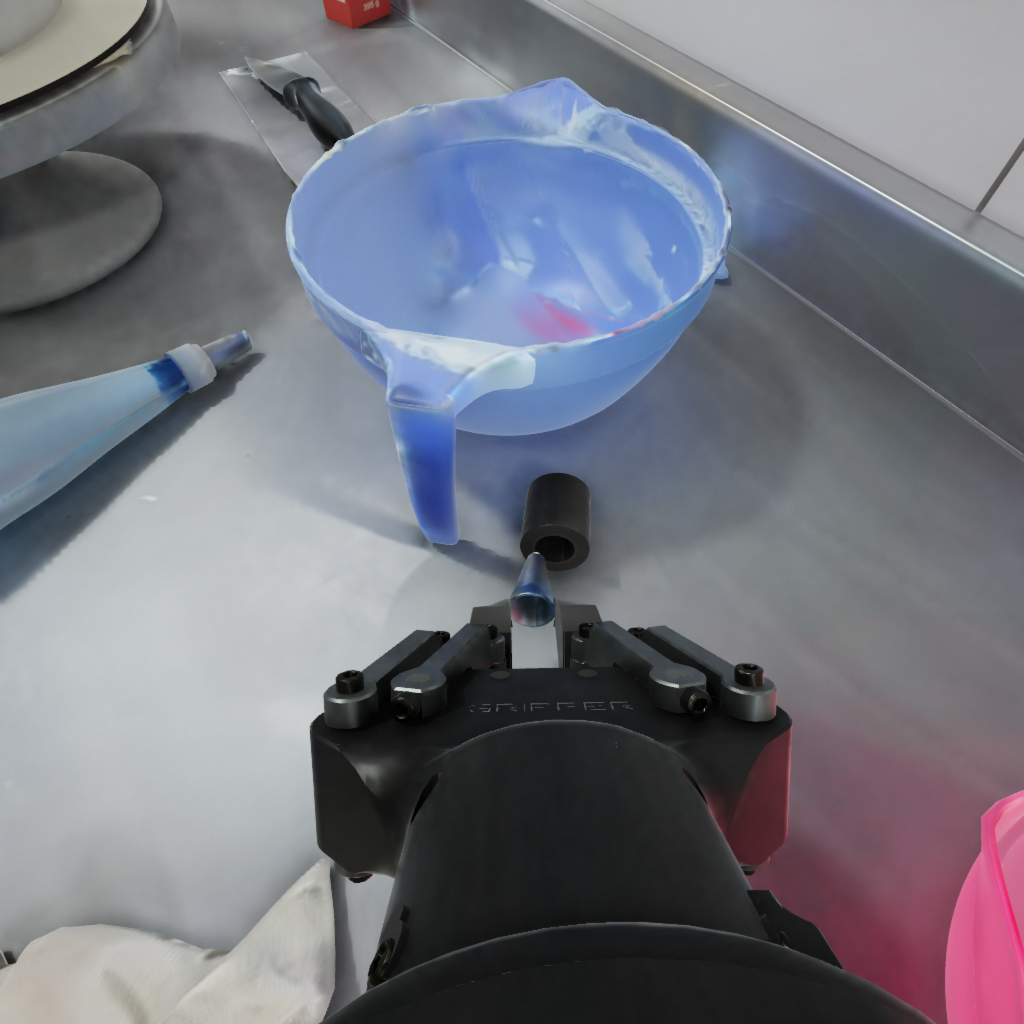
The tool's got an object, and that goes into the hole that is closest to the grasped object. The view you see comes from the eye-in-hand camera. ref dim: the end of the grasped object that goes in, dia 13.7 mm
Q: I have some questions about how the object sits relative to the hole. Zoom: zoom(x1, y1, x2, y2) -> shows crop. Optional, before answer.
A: zoom(460, 460, 620, 620)
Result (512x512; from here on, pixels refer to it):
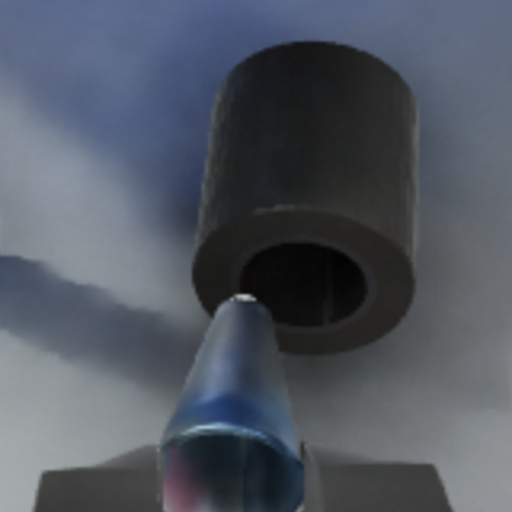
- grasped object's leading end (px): (244, 306)
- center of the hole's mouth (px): (302, 285)
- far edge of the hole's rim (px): (298, 326)
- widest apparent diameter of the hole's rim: 128 px
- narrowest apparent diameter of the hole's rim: 84 px
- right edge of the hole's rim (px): (367, 291)
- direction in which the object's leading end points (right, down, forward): [0.10, -0.61, 0.79]
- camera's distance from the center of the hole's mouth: 25.8 cm
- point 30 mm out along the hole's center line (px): (289, 467)
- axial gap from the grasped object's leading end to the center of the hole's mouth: 10.5 mm
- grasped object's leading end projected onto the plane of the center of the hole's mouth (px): (250, 246)
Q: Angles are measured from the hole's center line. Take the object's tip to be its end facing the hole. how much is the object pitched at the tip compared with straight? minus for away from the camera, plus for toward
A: -7.6°
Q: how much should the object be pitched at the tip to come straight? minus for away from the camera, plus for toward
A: +7.6°
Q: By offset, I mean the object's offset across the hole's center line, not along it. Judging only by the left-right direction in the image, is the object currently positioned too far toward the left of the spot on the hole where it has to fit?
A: Yes
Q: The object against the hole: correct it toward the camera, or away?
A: away
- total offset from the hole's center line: 10.2 mm
